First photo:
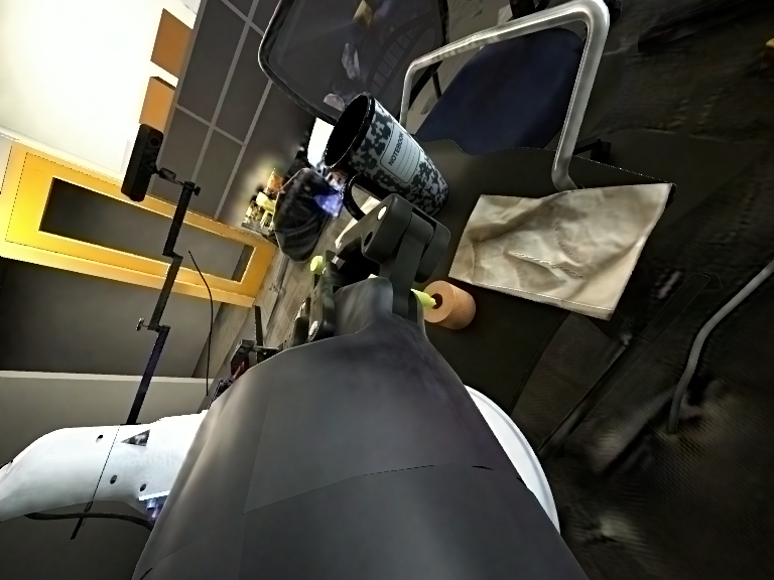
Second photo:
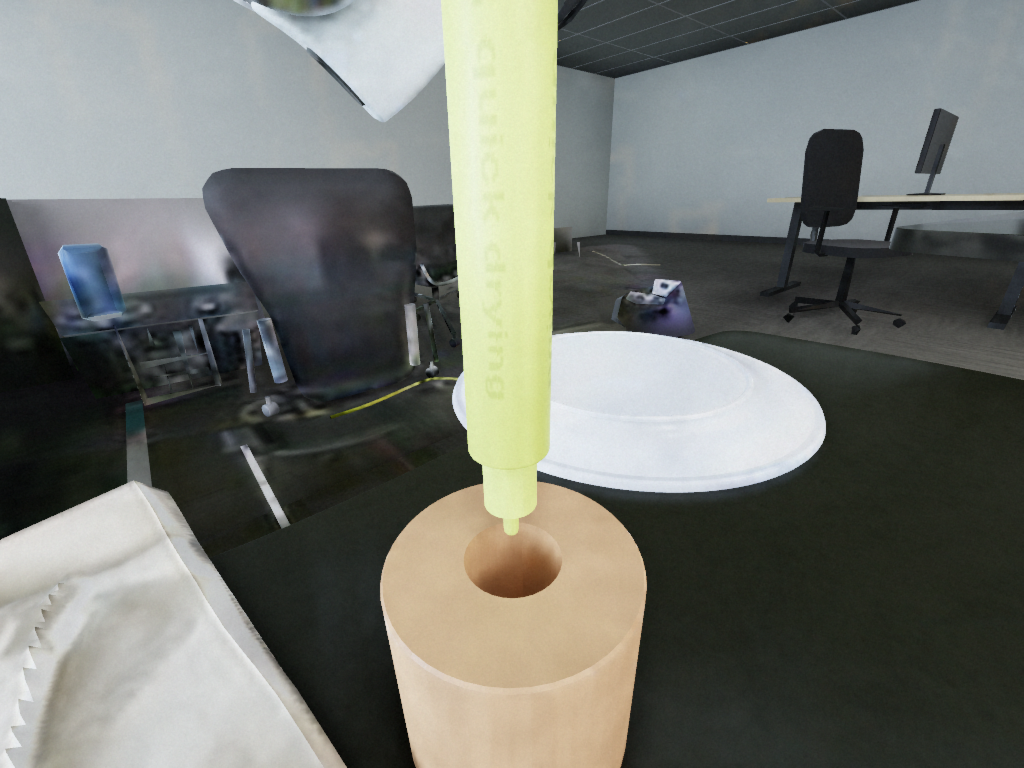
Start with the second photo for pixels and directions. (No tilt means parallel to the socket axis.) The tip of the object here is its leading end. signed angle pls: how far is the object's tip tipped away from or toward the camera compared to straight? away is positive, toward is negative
-2°
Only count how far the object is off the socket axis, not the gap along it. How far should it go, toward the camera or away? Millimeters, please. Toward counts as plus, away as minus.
+3.9 mm
